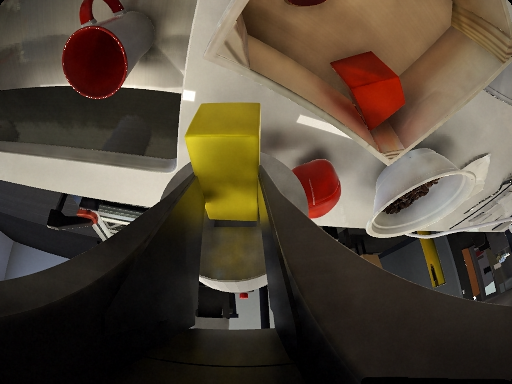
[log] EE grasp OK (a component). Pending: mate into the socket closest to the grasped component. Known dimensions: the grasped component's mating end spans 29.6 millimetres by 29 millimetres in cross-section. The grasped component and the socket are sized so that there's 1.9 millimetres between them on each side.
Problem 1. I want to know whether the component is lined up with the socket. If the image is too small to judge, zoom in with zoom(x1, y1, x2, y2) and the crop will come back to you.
zoom(110, 60, 320, 270)
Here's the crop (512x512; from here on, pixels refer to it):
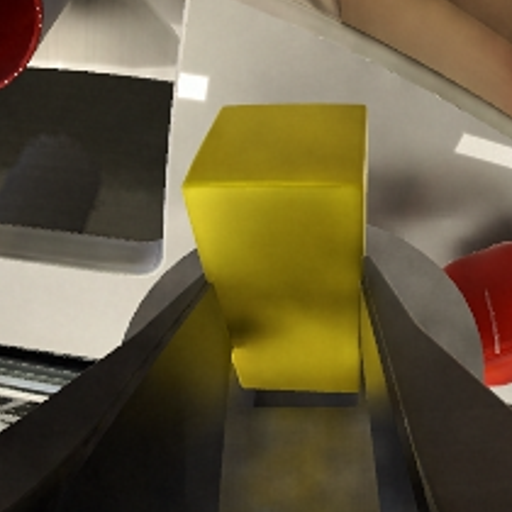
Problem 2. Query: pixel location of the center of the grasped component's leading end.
x=305, y=343
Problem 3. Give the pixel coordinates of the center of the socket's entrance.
x=294, y=349
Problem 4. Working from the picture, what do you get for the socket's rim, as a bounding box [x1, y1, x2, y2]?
[225, 297, 361, 407]
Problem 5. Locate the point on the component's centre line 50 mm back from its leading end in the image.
x=284, y=183
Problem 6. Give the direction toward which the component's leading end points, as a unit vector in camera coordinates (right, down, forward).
[0.01, 0.62, 0.78]
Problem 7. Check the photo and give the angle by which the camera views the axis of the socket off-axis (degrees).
31°
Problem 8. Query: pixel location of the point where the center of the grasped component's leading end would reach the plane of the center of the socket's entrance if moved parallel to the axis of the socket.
x=306, y=348
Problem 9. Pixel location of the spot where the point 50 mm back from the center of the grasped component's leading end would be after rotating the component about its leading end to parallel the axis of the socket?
x=285, y=197
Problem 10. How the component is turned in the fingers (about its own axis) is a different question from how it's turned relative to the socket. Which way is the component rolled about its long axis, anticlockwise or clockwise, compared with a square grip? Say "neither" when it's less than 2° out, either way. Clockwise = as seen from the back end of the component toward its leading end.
Clockwise
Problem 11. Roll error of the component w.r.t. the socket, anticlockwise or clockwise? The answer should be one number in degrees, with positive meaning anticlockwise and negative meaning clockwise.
-4
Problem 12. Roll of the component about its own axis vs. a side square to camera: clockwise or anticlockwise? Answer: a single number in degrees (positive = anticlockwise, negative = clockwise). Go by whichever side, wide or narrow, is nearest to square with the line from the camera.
-13
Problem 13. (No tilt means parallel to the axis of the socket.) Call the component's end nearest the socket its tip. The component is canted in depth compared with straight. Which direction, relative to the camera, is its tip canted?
Toward the camera
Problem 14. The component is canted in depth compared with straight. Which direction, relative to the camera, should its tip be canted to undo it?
Away from the camera
